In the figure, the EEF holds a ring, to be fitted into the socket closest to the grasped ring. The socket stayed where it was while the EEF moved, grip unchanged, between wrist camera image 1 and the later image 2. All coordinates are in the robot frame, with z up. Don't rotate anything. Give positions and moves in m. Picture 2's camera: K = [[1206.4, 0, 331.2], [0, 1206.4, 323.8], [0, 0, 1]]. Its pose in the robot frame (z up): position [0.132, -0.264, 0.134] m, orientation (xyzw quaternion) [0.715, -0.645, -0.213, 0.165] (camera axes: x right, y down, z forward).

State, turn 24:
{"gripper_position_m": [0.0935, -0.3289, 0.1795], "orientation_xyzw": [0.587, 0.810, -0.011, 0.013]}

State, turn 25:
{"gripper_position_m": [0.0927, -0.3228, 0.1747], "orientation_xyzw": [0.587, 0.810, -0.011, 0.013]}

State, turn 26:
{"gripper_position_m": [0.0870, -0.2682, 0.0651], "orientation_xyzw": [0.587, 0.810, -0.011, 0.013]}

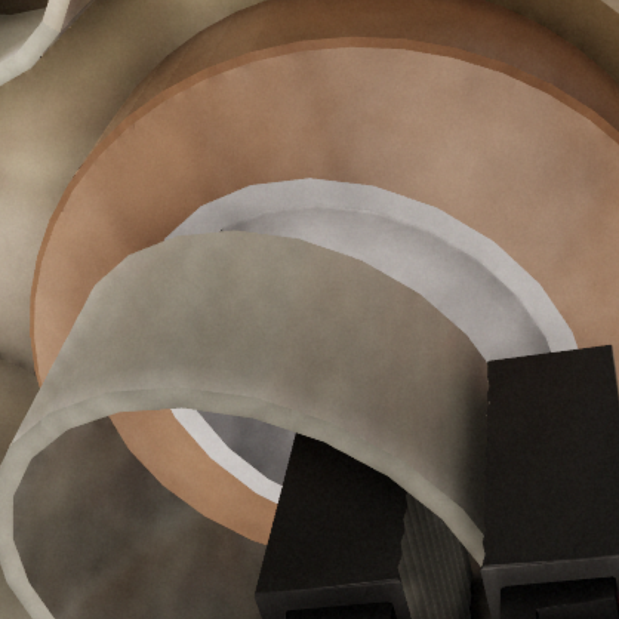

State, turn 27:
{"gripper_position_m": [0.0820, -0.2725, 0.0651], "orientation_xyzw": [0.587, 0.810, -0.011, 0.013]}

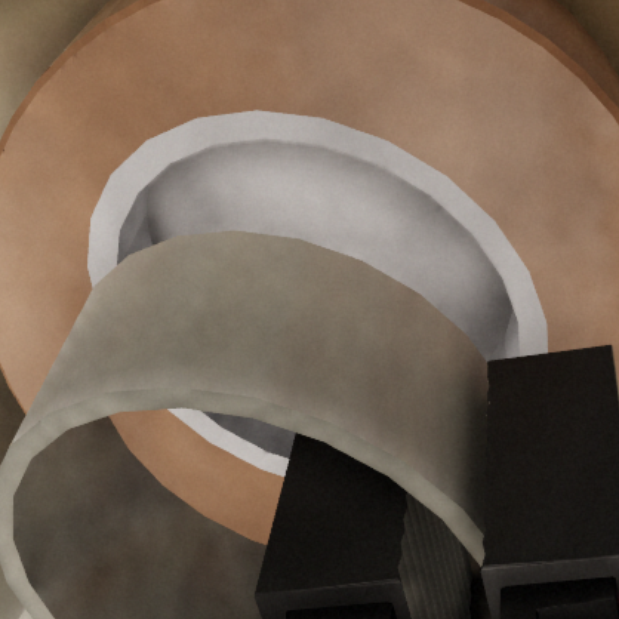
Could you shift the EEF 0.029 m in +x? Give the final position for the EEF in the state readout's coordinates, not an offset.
[0.1110, -0.2725, 0.0651]
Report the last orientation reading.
[0.587, 0.810, -0.011, 0.013]
